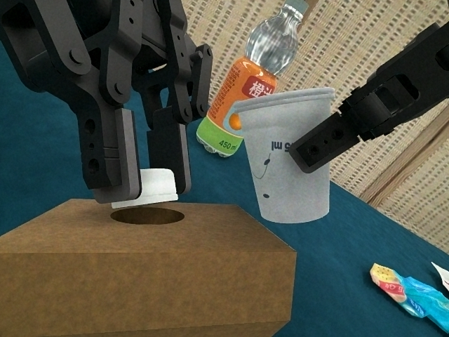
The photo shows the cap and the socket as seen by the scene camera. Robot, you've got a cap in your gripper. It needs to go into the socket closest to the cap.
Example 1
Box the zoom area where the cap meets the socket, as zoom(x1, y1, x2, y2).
zoom(60, 140, 220, 300)
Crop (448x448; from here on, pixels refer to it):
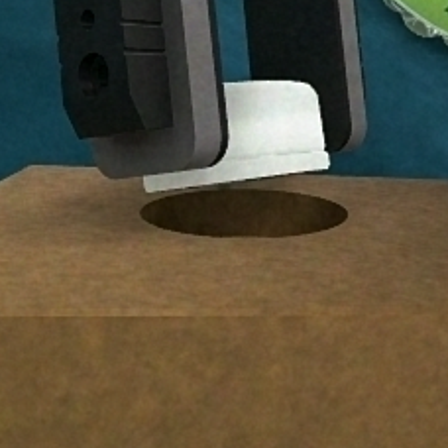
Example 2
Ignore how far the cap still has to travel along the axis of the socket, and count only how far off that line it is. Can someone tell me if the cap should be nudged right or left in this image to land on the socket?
It should be nudged right.
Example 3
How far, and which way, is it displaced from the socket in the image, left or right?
1 mm left
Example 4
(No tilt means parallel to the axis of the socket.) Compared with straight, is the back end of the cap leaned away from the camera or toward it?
Away from the camera
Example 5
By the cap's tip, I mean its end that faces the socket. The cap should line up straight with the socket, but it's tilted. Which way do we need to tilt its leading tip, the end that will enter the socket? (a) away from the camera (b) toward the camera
a
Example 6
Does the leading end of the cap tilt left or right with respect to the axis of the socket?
right
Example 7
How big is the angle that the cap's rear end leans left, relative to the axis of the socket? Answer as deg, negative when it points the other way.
10
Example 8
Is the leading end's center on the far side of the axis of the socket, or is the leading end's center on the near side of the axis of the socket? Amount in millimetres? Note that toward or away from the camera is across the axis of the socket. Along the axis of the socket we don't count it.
near side, 2 mm
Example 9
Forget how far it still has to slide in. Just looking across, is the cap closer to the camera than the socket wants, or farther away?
closer
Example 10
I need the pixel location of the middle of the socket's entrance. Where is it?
(247,210)
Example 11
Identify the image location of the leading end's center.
(241,183)
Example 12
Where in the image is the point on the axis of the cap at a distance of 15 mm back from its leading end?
(231,98)
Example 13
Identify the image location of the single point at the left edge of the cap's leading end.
(146,197)
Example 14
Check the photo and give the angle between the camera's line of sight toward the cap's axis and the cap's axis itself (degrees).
90°
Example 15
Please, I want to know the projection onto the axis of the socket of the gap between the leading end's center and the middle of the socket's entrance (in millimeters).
5 mm
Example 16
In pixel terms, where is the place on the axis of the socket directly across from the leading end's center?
(249,180)
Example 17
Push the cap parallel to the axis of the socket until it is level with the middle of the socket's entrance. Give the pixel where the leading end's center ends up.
(239,213)
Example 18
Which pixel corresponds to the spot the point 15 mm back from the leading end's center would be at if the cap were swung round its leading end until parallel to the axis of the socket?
(246,98)
